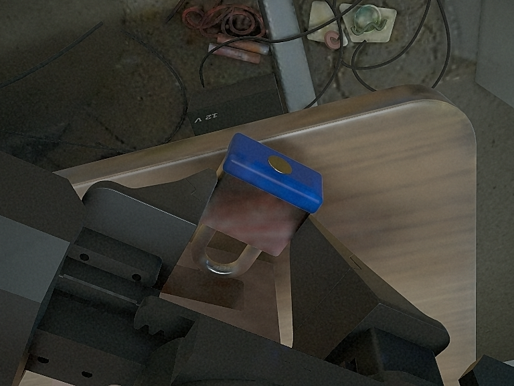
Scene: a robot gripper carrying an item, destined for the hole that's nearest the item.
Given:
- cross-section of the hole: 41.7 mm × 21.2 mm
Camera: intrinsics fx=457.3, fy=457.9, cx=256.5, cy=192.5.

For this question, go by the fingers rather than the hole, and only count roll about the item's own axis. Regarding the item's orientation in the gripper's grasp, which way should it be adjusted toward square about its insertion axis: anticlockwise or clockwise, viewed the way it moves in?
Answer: Anticlockwise

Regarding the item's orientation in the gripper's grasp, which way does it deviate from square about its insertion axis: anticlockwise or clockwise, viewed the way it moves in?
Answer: Clockwise

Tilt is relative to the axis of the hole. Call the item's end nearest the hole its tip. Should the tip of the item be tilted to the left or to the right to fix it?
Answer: The tip should be tilted to the right.

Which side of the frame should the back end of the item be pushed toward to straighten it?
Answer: Left

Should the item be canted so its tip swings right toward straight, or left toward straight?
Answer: Right

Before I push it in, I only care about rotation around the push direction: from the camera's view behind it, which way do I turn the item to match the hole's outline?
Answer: Counterclockwise

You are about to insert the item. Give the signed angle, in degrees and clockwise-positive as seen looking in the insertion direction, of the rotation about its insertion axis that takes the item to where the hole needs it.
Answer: -5°

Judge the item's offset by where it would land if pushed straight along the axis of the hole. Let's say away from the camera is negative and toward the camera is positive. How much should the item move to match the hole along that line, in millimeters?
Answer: +5 mm

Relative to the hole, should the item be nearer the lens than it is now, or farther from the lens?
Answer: Nearer

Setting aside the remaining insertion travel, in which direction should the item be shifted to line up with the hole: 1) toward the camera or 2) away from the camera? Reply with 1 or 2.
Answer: 1

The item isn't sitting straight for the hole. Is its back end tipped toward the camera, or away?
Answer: Toward

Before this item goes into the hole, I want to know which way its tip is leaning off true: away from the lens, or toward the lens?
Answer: Away from the lens

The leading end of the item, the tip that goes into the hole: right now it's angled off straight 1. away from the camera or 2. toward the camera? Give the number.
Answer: 1
